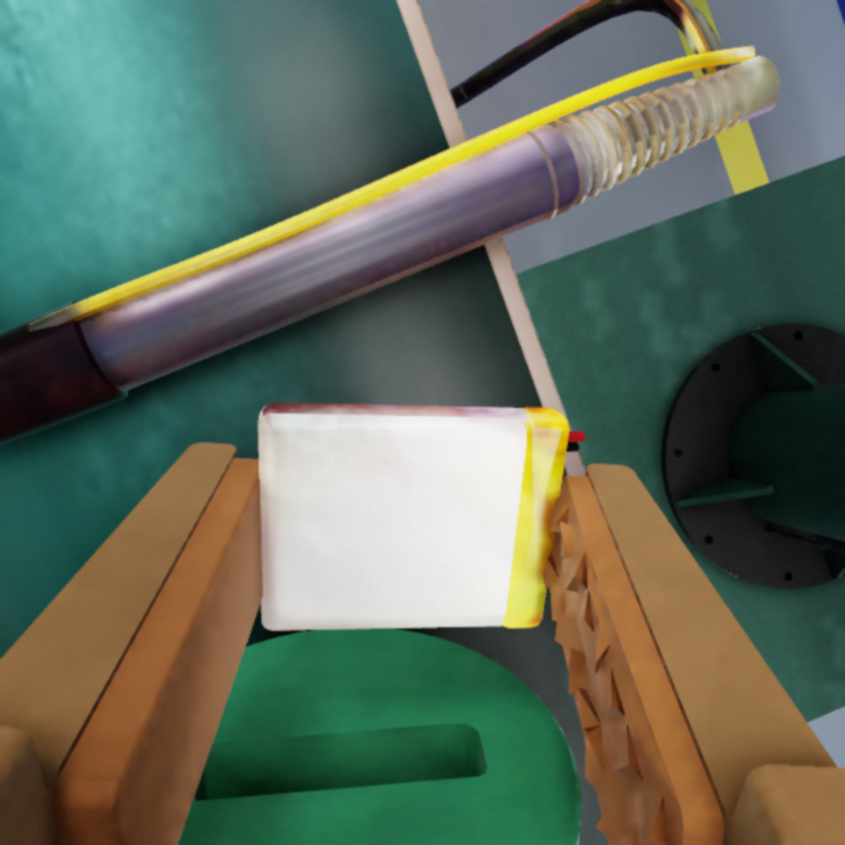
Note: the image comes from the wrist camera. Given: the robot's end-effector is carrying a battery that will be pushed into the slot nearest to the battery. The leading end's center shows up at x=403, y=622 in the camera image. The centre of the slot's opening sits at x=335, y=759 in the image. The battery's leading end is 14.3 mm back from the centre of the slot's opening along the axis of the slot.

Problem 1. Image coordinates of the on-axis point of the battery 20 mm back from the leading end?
x=414, y=427

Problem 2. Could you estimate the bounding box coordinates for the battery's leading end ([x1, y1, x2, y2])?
[260, 609, 544, 637]

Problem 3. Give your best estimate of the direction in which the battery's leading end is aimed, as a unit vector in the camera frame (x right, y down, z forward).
[-0.06, 0.96, 0.27]

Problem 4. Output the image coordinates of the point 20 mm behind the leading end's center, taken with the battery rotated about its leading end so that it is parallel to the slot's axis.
x=400, y=428

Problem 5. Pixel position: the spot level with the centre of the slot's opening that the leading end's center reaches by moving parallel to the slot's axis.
x=405, y=743

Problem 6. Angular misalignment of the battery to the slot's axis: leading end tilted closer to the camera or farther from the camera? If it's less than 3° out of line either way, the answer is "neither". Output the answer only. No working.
neither

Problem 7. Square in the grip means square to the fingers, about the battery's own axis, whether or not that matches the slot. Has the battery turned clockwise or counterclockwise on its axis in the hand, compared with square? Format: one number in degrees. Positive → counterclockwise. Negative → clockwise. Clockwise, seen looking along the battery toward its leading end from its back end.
8

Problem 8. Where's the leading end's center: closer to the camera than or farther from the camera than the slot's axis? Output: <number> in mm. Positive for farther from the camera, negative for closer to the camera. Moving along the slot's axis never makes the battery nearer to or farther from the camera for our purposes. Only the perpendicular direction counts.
1.6

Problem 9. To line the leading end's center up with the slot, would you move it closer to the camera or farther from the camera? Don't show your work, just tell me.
Closer

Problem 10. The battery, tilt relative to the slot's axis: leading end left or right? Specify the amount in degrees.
Left, 4°

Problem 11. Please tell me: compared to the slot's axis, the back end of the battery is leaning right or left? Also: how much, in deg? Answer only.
Right, 4°

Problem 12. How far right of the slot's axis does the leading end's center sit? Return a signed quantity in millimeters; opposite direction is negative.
7.2

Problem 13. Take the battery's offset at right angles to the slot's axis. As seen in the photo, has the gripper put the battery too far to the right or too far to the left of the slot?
It has put it too far to the right.

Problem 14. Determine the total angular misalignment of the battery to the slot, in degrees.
4°
